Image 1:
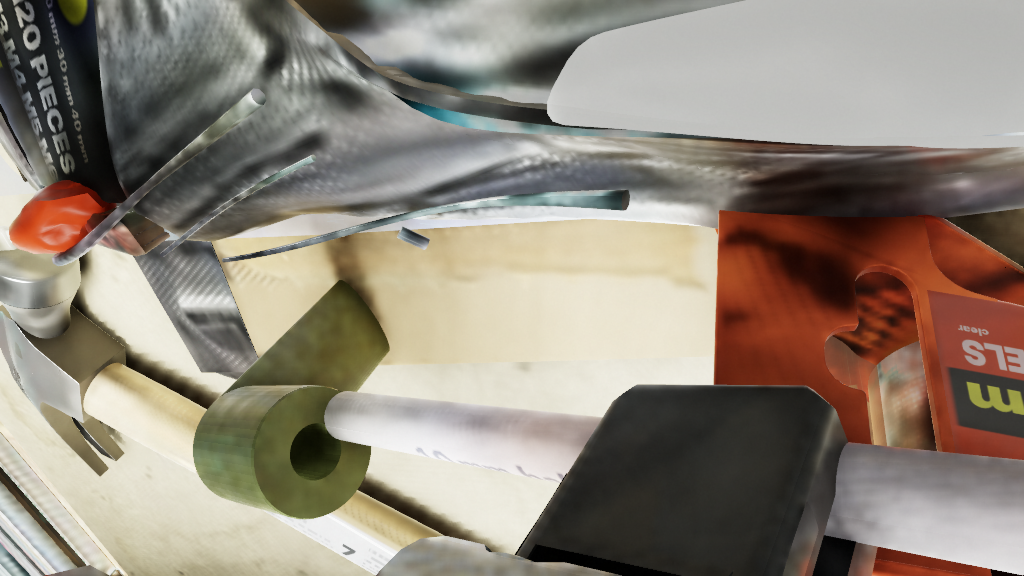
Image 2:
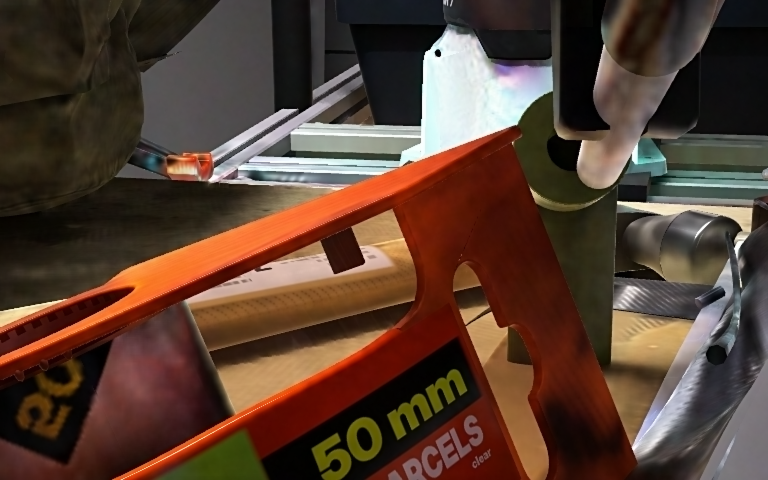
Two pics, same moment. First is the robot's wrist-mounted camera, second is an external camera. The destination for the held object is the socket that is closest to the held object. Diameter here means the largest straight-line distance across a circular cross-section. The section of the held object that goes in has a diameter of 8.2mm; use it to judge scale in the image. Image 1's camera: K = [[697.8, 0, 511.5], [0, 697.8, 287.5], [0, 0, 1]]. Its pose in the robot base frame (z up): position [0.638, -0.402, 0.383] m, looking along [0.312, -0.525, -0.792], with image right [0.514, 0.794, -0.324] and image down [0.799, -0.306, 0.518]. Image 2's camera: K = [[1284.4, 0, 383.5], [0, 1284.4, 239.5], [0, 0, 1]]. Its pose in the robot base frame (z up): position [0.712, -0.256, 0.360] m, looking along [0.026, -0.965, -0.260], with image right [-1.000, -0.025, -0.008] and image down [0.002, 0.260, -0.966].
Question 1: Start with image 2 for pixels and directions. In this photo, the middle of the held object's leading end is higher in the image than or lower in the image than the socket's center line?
lower

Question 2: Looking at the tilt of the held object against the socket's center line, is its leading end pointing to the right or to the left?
right

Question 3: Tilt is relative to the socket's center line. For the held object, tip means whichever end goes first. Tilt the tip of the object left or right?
Left

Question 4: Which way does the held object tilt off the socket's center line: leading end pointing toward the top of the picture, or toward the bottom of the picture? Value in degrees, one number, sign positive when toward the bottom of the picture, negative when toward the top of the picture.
+2

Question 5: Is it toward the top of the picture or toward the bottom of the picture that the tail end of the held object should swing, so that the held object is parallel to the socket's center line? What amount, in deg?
down, 2°

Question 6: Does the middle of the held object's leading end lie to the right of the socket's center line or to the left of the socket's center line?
right

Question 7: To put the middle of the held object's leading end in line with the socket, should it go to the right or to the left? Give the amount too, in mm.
left, 4.3 mm
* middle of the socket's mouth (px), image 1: (316, 451)
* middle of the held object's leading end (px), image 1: (344, 415)
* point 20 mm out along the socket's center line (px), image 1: (380, 460)
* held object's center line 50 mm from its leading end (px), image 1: (567, 448)
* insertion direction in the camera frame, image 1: [-0.70, 0.10, 0.71]
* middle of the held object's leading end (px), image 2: (598, 167)
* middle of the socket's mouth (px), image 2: (572, 145)
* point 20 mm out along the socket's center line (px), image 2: (580, 134)
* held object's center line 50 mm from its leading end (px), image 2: (612, 131)
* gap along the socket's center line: 7.6 mm
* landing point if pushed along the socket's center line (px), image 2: (595, 170)
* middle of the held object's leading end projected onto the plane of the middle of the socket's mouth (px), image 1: (321, 414)
